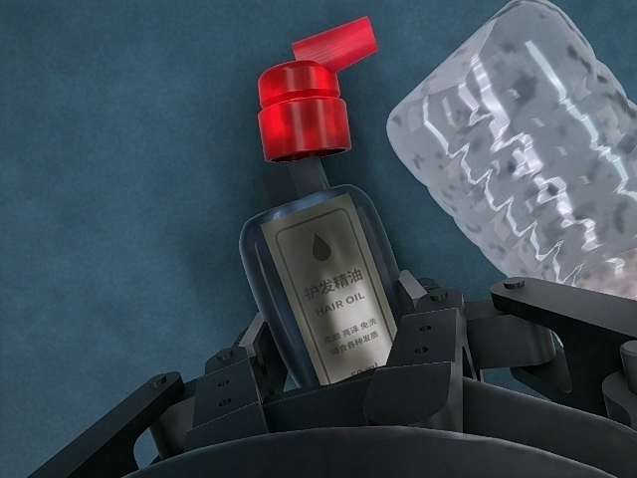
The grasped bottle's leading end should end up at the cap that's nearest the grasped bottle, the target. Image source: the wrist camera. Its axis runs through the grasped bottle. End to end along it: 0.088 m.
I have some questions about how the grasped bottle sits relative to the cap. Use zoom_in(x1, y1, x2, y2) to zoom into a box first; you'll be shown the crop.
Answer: zoom_in(90, 10, 450, 370)
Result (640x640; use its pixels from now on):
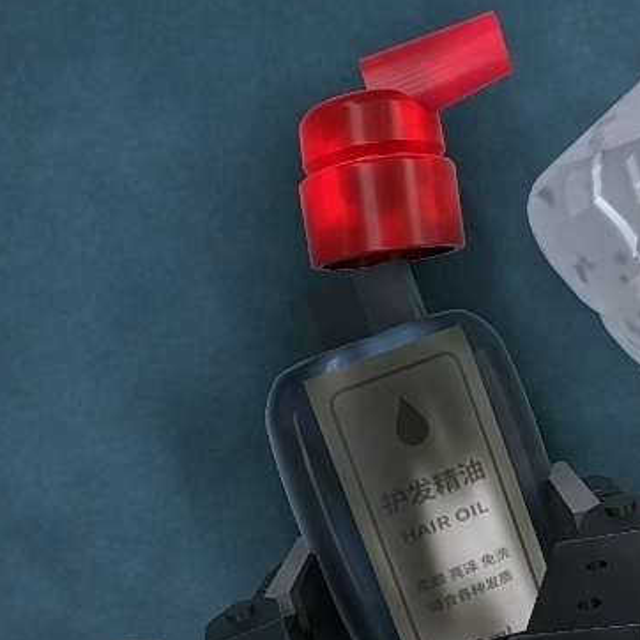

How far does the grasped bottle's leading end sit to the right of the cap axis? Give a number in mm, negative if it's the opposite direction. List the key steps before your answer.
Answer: Leading end at (347, 280), cap at (388, 258)
Gap along the axis ≈ 3.2 mm
Pushed straight in, it lands at (344, 264)
Its miss has a component of 44.8 px left
Scale that way ≈ 4.93 px/mm
Offset = 44.8 / 4.93 = 9.1 mm
Answer: -9.1

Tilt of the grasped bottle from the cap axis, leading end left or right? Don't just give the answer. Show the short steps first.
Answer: Leading end at (347, 280)
50 mm back along its center line: (429, 506)
If it were straight, that would be at (383, 517)
The difference has a component of 47.1 px right
At about 4.74 px/mm, that's 47.1 / 4.74 = 9.9 mm
Its rear end leans asin(9.9 / 50) = 11° that way, so its leading end points left
Answer: Left

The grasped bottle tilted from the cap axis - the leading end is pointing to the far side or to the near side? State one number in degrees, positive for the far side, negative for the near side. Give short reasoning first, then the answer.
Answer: If it were straight, the grasped bottle would be seen about 86° from end-on
It's seen about 85° from end-on
Its rear end leans 86 - 85 = 1° to the near side, so its leading end points to the far side
Answer: 1

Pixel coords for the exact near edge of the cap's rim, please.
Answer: (390, 250)

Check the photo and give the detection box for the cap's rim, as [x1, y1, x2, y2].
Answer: [322, 245, 456, 269]

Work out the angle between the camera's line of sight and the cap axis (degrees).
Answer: 84°

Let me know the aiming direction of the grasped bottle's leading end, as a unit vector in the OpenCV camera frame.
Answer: [-0.34, -0.93, -0.11]

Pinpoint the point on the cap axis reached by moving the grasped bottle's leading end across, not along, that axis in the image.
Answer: (391, 274)
